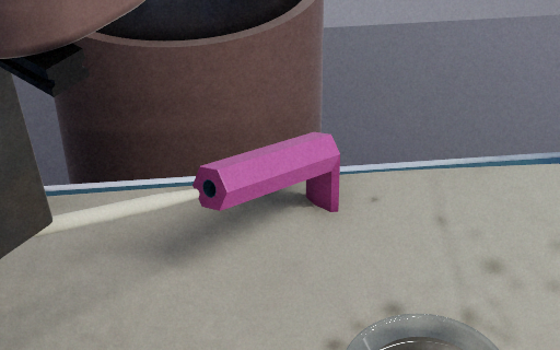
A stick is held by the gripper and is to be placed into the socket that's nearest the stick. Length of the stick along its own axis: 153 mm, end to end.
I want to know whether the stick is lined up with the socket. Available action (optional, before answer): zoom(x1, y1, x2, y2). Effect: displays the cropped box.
zoom(120, 120, 230, 230)
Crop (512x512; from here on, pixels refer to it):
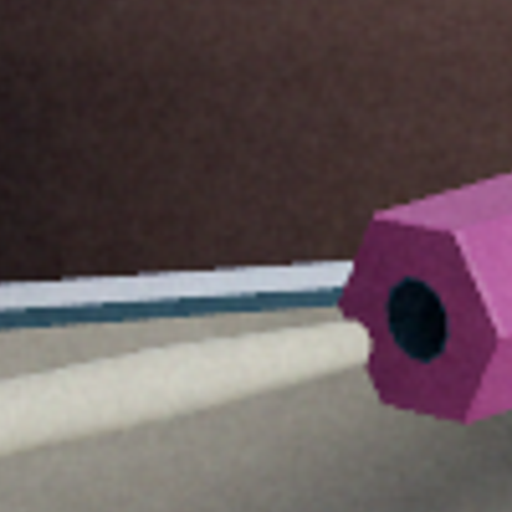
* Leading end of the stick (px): [357, 343]
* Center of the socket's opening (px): [417, 320]

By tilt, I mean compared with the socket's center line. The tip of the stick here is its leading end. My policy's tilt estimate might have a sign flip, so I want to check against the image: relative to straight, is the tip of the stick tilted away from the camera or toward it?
The tip is tilted away from the camera.

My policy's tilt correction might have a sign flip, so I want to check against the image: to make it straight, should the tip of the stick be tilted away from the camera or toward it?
The tip should be tilted toward the camera.
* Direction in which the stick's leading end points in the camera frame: [0.63, -0.14, 0.76]
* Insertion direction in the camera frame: [0.64, -0.22, 0.73]
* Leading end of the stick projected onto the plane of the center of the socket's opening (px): [415, 324]
